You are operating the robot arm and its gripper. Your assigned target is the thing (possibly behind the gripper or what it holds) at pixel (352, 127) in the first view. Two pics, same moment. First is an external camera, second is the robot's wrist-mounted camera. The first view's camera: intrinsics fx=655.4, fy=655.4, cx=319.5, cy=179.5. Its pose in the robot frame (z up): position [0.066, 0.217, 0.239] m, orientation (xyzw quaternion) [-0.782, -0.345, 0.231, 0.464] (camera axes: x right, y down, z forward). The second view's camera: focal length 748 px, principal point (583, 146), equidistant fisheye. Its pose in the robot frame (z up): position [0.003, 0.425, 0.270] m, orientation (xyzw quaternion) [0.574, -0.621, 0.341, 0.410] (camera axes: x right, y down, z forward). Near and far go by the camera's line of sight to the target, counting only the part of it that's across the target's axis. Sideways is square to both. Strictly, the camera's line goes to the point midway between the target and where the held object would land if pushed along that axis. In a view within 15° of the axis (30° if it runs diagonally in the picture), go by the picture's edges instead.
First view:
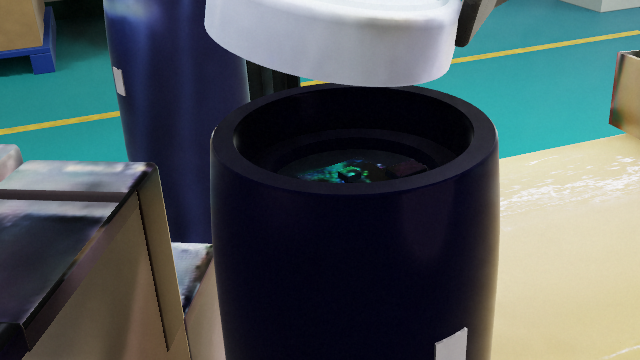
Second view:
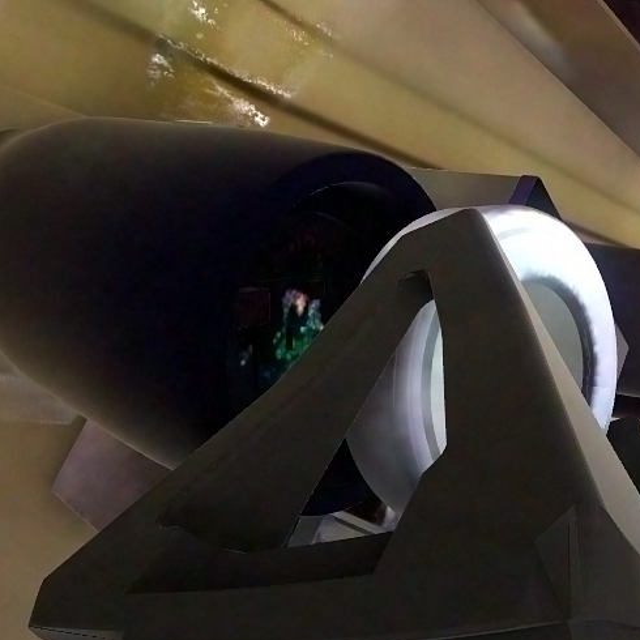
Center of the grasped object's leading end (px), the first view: (328, 37)
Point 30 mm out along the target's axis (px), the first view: (350, 12)
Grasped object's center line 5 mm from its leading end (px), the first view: (332, 17)
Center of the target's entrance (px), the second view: (351, 340)
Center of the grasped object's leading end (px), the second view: (468, 369)
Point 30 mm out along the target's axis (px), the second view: (478, 372)
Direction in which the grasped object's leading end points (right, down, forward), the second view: [-0.83, 0.10, 0.55]
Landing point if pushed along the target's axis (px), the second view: (368, 344)
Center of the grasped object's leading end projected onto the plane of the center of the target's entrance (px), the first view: (332, 129)
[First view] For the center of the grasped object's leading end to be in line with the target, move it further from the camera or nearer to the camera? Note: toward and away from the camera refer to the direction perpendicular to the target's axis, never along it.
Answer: Further
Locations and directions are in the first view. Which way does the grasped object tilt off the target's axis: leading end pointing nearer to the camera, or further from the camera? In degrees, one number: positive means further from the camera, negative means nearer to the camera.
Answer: 2.0
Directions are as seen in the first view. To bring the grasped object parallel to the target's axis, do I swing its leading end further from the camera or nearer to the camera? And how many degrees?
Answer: 2.0° nearer
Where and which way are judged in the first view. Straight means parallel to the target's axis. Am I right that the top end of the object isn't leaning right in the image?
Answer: No
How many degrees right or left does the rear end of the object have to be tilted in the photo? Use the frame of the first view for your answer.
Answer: 11.6° left.
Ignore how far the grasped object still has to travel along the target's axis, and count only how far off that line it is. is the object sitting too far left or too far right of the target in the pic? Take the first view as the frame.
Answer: too far left
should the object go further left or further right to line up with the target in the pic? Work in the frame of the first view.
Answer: further right
